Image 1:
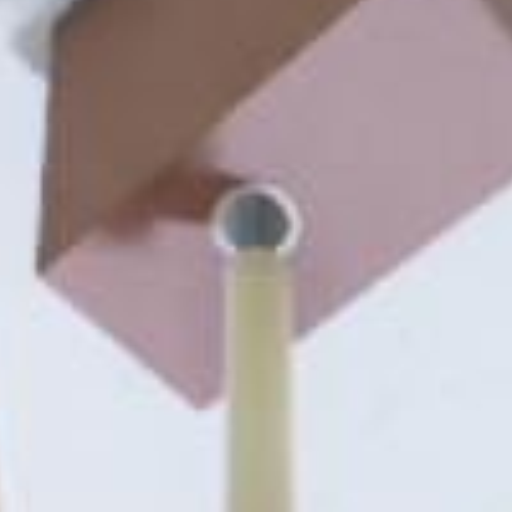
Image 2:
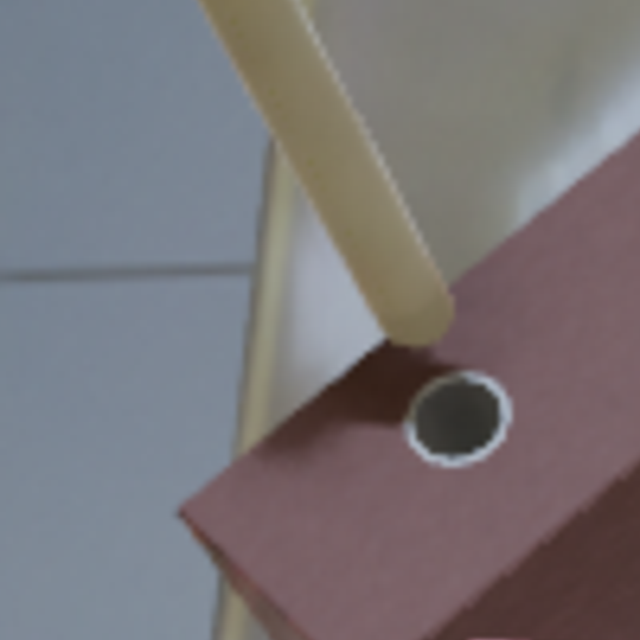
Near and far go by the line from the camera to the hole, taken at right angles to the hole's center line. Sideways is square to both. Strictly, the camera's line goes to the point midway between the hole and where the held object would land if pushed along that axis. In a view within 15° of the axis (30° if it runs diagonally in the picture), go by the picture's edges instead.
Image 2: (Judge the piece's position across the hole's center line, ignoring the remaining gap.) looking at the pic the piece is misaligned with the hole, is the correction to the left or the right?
to the left
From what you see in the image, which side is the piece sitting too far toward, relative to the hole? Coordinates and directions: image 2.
The right
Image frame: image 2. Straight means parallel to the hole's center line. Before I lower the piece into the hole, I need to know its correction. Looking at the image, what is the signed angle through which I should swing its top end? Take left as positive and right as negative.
3°
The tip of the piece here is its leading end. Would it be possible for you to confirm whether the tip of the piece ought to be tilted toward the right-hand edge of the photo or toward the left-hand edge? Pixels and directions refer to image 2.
It ought to be tilted toward the right-hand edge.
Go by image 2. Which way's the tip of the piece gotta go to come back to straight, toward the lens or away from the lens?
Away
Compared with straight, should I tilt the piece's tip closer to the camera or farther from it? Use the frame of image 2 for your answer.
Farther from the camera.
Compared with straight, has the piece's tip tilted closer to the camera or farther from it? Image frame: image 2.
Closer to the camera.
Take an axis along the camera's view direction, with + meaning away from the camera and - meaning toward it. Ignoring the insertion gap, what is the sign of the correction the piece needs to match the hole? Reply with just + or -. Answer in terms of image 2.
-
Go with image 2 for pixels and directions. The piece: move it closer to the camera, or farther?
Closer
